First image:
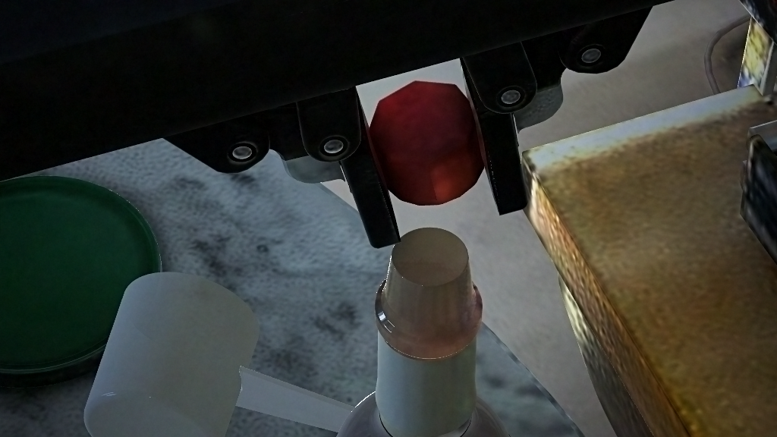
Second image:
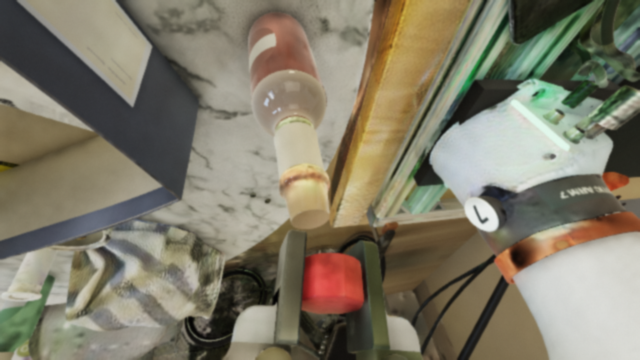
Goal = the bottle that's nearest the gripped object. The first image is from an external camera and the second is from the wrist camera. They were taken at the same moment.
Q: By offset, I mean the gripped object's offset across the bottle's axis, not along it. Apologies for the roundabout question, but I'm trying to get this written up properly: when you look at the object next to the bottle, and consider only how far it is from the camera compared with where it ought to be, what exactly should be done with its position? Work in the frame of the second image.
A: Move it farther from the camera

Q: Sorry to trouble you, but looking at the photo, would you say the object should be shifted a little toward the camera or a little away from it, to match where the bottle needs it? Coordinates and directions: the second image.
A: away

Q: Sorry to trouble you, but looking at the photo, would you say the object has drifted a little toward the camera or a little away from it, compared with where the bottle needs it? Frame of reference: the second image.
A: toward

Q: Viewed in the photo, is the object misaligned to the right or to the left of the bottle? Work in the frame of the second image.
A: Right

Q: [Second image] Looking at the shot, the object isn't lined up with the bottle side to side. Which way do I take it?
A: Left

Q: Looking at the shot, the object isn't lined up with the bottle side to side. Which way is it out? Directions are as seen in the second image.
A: Right

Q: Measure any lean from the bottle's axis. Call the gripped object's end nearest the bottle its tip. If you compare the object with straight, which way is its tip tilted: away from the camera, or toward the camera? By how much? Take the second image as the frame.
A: Away from the camera, 3 degrees

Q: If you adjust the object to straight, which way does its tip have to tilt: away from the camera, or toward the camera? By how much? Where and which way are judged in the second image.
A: Toward the camera, 3 degrees

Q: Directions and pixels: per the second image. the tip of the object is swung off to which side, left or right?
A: right

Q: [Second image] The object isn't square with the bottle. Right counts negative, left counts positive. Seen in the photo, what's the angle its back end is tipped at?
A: 11°
